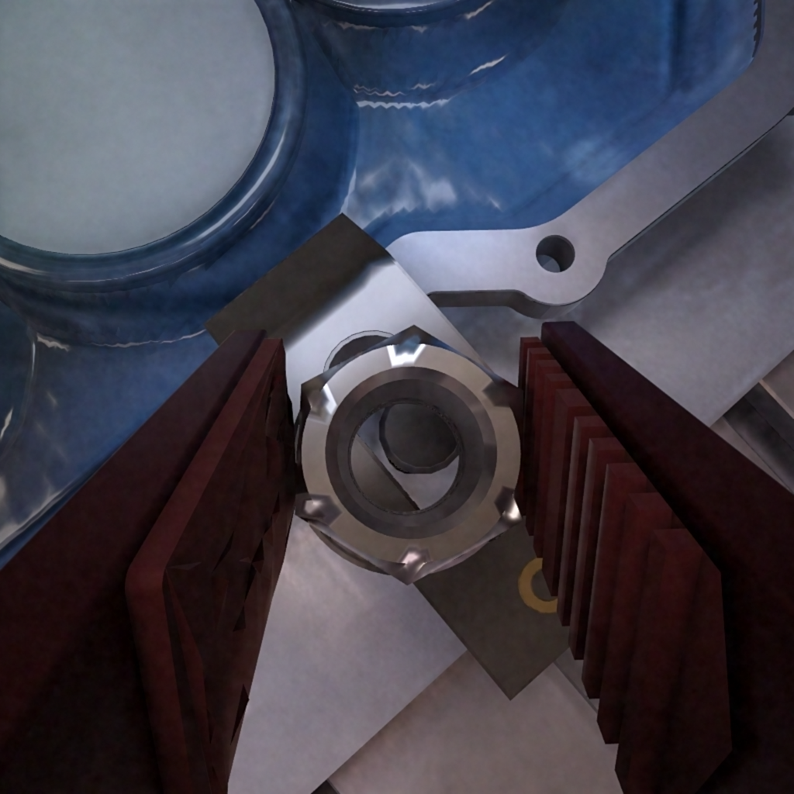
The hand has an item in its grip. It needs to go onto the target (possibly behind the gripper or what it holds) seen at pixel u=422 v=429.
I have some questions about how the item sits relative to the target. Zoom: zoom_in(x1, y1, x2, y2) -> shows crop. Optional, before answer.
zoom_in(270, 280, 580, 590)
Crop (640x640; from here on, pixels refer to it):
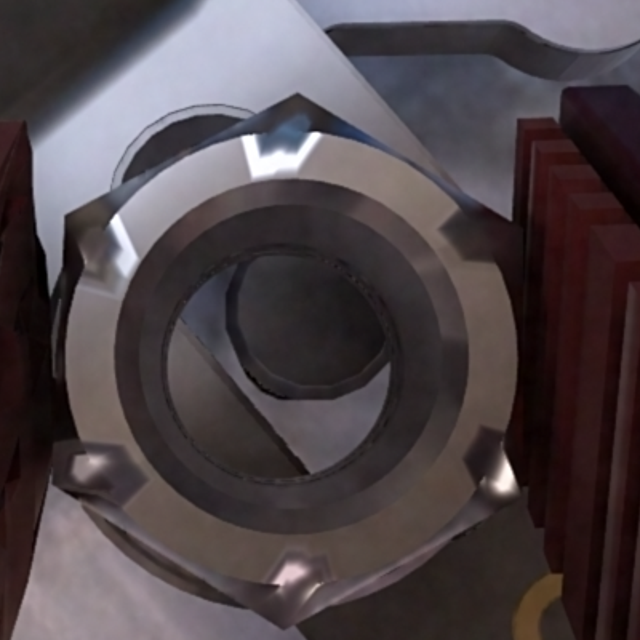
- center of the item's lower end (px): (278, 366)
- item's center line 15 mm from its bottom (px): (285, 359)
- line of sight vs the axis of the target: 5°

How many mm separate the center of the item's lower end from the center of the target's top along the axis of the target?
Unclear from nearly end-on: probably 14 to 25 mm. A side view would settle it.
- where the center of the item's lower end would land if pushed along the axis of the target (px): (275, 371)

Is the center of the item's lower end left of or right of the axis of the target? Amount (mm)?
3.2 mm left

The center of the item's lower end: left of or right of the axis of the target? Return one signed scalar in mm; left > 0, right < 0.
3.2

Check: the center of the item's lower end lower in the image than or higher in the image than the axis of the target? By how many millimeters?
5.0 mm lower
